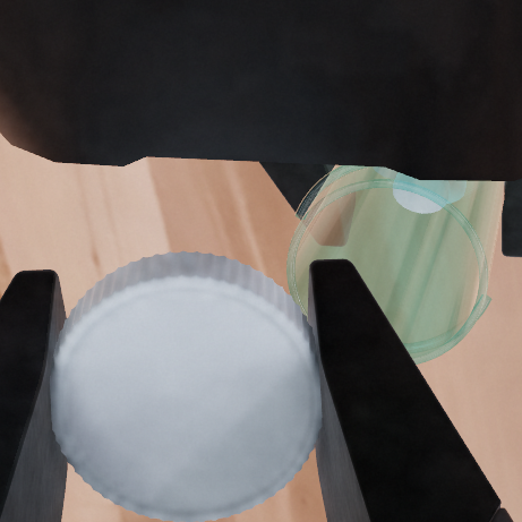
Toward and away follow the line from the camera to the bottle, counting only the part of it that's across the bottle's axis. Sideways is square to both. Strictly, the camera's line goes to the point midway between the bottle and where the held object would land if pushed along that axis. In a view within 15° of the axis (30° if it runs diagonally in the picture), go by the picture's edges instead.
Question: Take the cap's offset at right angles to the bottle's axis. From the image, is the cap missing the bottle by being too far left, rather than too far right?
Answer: Yes
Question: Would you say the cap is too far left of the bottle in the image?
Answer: Yes
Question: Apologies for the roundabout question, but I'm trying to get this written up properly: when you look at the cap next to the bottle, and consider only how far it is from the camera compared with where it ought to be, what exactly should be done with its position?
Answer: Move it closer to the camera
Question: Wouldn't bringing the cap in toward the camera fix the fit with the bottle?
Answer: Yes
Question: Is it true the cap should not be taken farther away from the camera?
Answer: Yes
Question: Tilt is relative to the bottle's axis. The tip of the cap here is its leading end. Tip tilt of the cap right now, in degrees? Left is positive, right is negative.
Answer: +13°
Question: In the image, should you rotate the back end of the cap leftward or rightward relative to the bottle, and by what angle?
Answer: Leftward, 13°
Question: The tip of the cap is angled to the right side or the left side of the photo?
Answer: It is angled to the left side.
